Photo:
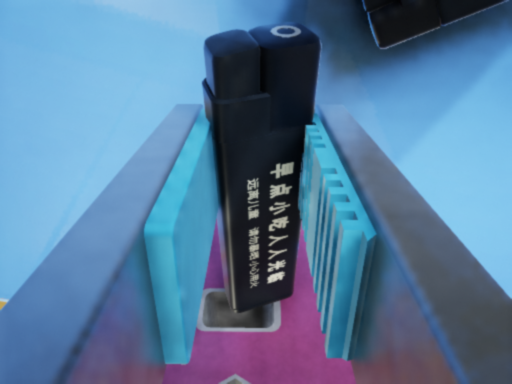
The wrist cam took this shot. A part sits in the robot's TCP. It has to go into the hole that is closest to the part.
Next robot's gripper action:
Turn the part 20° clockwise, as seen from its rear end. Shift the part 6.4 mm left and 4.9 mm to the near side. Then guide it straight in.
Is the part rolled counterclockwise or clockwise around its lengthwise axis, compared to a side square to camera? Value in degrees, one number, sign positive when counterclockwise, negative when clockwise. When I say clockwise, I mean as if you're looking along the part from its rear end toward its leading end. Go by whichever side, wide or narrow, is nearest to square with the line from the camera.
19
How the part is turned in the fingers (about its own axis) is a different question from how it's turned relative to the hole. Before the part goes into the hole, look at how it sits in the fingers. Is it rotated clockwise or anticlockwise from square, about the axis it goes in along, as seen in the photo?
It's rotated anticlockwise from square.
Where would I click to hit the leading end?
[259, 291]
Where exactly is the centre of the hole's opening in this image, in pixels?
[238, 309]
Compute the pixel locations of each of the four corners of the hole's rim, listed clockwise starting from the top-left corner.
[205, 291], [273, 292], [274, 328], [201, 327]
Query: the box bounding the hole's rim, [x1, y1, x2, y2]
[201, 291, 274, 328]
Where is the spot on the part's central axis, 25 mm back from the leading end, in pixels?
[259, 239]
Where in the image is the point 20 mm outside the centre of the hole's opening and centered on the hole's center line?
[236, 269]
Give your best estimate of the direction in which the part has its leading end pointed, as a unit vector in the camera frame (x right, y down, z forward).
[0.01, 0.73, 0.68]
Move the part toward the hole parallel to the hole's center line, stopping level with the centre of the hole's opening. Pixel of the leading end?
[259, 294]
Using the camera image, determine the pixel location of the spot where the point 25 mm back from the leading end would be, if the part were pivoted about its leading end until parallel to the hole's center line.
[259, 238]
